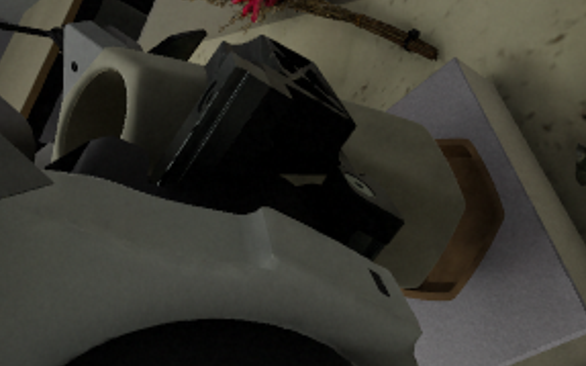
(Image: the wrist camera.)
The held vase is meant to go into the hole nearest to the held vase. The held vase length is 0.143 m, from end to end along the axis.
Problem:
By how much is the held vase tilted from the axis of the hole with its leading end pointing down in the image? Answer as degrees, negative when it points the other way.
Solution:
-5

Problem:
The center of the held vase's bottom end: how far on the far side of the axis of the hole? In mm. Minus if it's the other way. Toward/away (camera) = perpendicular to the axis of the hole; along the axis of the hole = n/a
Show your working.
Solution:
Leading end at (383, 202), hole at (422, 214)
Gap along the axis ≈ 35.9 mm
Pushed straight in, it lands at (434, 225)
Its miss has a component of 15.2 px toward the camera
Scale that way ≈ 1.72 px/mm
Offset = 15.2 / 1.72 = 8.8 mm
So: -8.8

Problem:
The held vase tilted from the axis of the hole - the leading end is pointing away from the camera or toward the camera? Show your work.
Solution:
Leading end at (383, 202)
50 mm back along its center line: (312, 183)
If it were straight, that would be at (297, 163)
The difference has a component of 18.3 px toward the camera
At about 1.59 px/mm, that's 18.3 / 1.59 = 11.5 mm
Its rear end leans asin(11.5 / 50) = 13° that way, so its leading end points away from the camera
So: Away
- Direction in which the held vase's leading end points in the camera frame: [0.67, 0.29, 0.68]
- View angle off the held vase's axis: 32°
